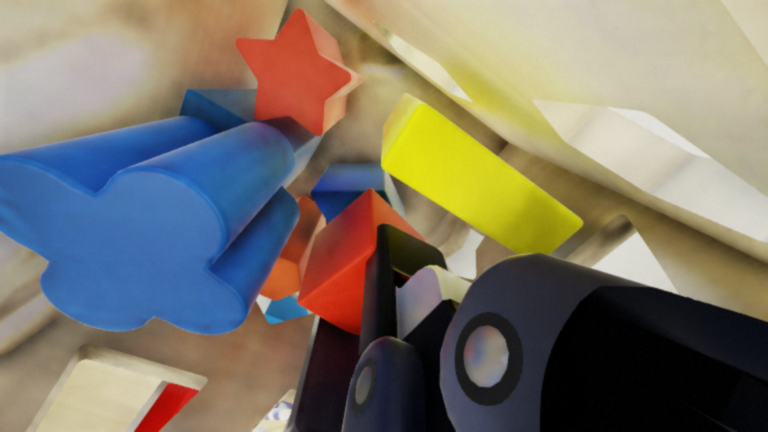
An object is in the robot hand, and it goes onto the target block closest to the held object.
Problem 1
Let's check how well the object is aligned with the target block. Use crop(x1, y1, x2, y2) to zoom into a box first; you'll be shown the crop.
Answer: crop(250, 150, 450, 350)
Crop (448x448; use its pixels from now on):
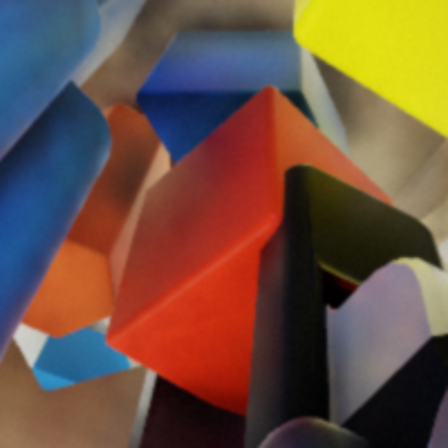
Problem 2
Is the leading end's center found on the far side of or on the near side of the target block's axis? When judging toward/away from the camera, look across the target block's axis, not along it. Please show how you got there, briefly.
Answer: Leading end at (269, 194), target block at (256, 161)
Gap along the axis ≈ 13.3 mm
Pushed straight on, it lands at (272, 156)
Its miss has a component of 6.1 px to the near side
Scale that way ≈ 4.58 px/mm
Offset = 6.1 / 4.58 = 1.3 mm
Final answer: near side
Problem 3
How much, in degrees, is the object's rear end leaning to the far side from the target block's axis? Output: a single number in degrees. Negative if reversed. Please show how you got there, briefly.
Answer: Leading end at (269, 194)
10 mm back along its center line: (267, 230)
If it were straight, that would be at (267, 229)
The difference has a component of 1.4 px to the far side
At about 5.29 px/mm, that's 1.4 / 5.29 = 0.3 mm
Its rear end leans asin(0.3 / 10) = 2° that way, so its leading end points to the near side
Final answer: 2
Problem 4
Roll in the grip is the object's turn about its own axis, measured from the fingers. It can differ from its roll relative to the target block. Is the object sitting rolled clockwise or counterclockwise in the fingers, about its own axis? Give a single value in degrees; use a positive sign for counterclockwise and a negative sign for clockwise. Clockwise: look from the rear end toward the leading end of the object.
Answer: -14
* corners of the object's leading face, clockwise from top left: (144, 190), (268, 78), (393, 198), (271, 287)
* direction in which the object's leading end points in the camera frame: [-0.01, -0.49, 0.87]
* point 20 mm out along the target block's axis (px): (248, 222)
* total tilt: 2°
